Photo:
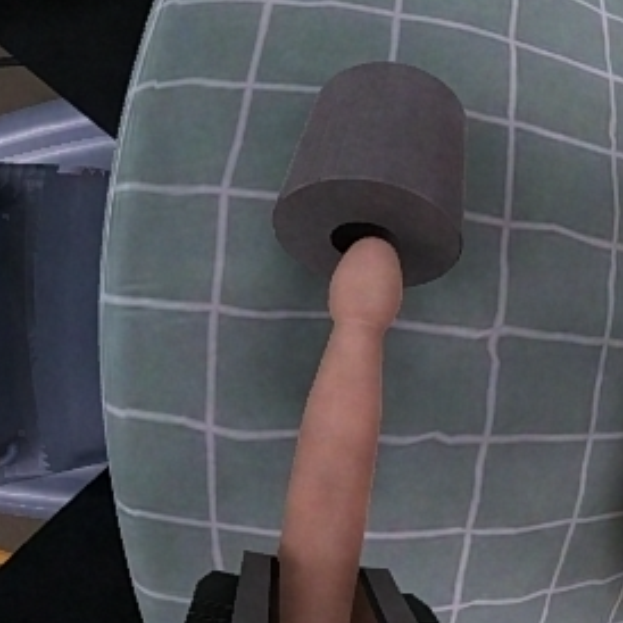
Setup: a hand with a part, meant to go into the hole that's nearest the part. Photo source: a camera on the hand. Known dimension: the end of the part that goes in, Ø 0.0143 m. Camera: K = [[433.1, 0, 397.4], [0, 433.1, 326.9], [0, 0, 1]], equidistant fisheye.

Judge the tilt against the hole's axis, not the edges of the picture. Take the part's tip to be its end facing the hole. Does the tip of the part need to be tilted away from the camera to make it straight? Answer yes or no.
yes
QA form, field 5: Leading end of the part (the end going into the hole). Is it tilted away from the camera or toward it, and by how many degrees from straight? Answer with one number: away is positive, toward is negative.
-8.0°
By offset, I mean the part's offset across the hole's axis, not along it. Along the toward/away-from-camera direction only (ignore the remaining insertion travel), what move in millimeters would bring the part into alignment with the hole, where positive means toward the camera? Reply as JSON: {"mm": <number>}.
{"mm": -9.7}
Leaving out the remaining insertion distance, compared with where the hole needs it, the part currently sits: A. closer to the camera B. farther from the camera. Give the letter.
A
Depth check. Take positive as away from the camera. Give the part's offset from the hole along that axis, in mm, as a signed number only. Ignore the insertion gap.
-9.7
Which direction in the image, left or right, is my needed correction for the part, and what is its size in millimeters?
Left, 2.3 mm
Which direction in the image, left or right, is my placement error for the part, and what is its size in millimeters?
Right, 2.3 mm
